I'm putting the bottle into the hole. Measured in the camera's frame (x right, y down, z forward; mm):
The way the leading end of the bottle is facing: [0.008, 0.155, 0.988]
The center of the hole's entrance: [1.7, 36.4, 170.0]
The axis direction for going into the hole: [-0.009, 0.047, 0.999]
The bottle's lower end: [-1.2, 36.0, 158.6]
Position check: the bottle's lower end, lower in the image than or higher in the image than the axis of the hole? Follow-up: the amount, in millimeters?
Lower, 0.1 mm
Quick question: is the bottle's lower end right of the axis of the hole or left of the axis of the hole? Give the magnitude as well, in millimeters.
Left, 3.0 mm
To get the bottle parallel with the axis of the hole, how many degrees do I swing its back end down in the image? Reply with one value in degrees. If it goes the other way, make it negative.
6
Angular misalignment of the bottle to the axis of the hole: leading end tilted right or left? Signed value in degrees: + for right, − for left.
1
